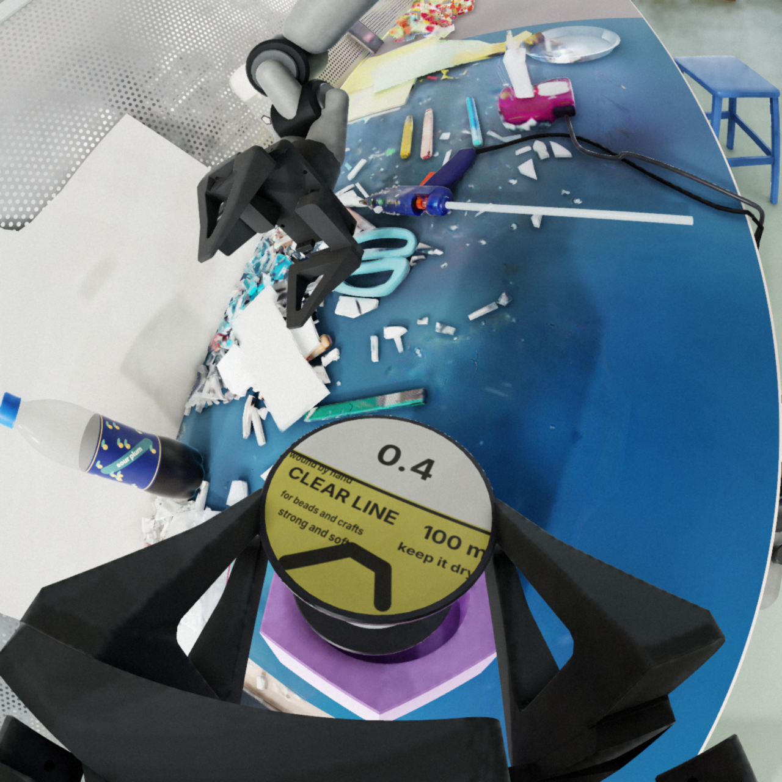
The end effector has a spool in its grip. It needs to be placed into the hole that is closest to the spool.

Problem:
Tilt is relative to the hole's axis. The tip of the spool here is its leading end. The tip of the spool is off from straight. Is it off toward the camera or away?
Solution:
away
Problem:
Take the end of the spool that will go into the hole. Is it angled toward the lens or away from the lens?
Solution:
Away from the lens
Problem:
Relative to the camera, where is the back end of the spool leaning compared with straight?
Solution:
Toward the camera
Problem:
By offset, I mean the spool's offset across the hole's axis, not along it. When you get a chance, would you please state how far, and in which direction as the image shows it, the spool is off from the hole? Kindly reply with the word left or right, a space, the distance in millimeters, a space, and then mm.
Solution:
left 5 mm
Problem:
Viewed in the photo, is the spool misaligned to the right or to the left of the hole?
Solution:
Left
